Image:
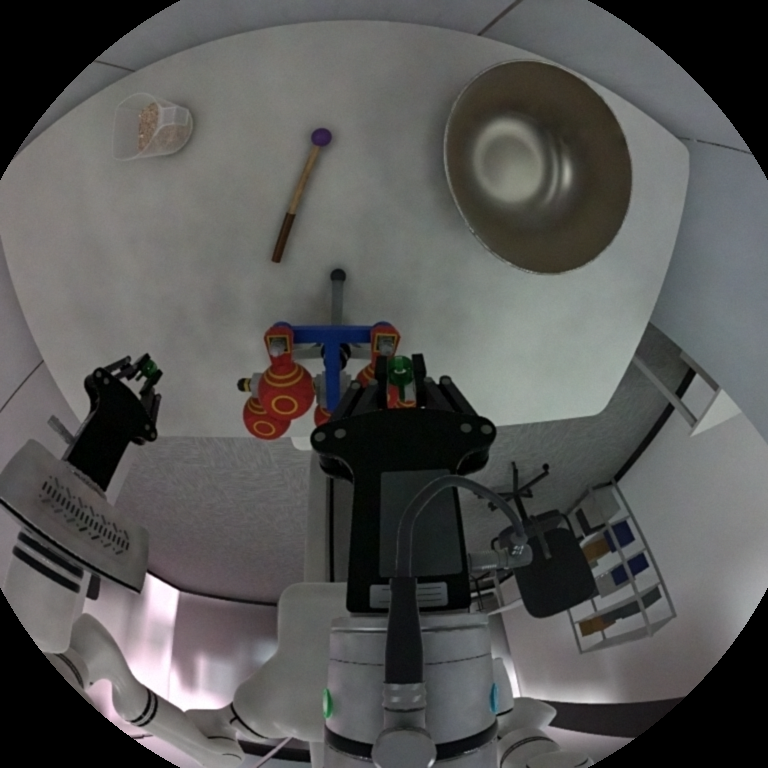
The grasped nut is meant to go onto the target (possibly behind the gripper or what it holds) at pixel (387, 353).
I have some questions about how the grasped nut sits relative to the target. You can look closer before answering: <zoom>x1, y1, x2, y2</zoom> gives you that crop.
<zoom>350, 320, 450, 420</zoom>
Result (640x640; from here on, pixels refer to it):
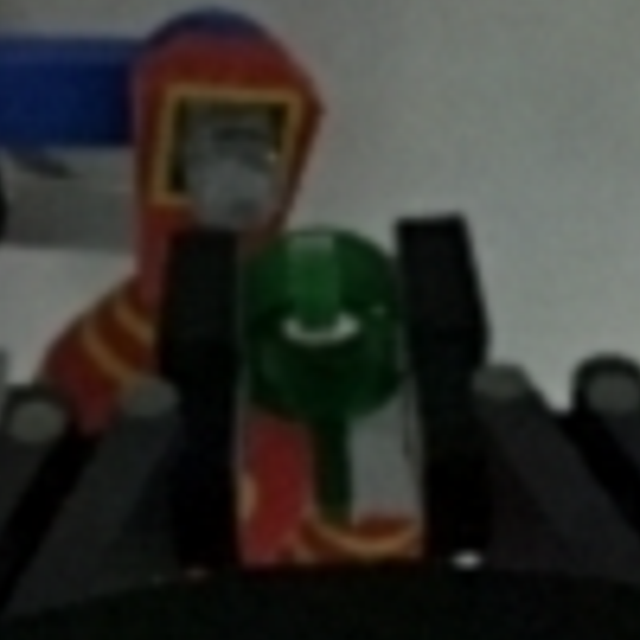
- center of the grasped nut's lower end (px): [316, 291]
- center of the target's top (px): [242, 216]
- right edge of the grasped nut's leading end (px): [403, 278]
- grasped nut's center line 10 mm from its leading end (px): [322, 358]
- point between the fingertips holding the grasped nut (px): [318, 299]
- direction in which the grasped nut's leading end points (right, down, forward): [-0.02, -0.71, 0.70]
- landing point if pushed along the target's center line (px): [293, 193]
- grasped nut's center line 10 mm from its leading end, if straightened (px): [330, 349]
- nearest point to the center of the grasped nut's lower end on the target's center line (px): [261, 315]
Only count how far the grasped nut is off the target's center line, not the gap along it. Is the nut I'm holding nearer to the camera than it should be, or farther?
It's nearer than it should be.
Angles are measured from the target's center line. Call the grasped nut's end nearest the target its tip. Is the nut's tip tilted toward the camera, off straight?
Yes.
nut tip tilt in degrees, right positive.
5
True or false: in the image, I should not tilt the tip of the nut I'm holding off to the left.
False
